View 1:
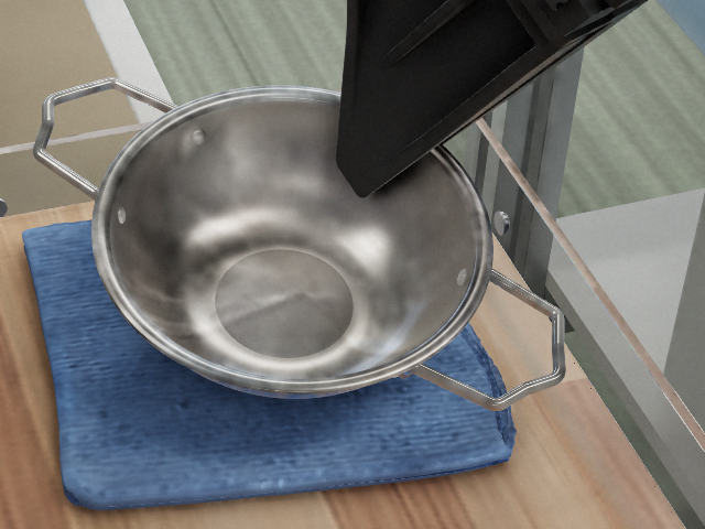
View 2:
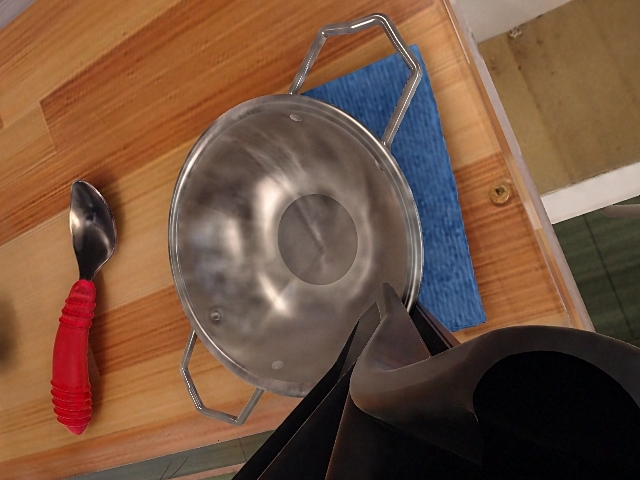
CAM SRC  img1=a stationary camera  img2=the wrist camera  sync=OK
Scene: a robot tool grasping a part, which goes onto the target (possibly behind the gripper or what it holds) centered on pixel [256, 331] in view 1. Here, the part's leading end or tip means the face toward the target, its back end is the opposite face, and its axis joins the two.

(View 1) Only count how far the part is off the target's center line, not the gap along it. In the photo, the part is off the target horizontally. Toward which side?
The right side
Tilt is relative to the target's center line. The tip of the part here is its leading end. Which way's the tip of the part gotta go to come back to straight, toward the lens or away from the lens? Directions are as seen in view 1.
Toward
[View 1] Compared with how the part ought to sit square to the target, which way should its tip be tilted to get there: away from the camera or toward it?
Toward it
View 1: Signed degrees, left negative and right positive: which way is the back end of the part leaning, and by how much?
+2°
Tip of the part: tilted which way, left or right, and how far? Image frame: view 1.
2° to the left
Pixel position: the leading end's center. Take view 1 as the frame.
[284, 303]
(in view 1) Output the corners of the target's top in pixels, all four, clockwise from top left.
[21, 224], [409, 183], [518, 450], [68, 513]
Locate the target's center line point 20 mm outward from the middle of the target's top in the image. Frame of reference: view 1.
[258, 273]
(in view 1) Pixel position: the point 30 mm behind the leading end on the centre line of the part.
[292, 226]
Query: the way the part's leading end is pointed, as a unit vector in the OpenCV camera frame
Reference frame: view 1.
[-0.10, 0.64, 0.76]
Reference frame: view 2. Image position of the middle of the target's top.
[325, 221]
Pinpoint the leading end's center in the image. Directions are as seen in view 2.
[316, 239]
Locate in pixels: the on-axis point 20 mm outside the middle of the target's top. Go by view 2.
[307, 222]
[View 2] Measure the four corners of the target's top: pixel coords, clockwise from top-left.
[189, 133], [420, 40], [495, 331], [247, 368]
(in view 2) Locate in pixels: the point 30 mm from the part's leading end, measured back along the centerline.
[270, 250]
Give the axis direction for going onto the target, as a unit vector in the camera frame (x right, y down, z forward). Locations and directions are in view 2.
[0.33, -0.07, 0.94]
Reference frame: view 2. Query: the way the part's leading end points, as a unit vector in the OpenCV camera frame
[0.48, -0.11, 0.87]
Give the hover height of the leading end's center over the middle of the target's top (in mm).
10.3 mm
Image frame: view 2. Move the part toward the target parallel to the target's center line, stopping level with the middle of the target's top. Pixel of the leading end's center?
[324, 238]
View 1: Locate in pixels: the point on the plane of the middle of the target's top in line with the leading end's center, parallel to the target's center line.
[282, 333]
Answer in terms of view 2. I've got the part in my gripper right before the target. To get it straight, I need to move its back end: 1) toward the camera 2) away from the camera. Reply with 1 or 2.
1
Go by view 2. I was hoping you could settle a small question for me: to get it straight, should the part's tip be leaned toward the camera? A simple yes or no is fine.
No
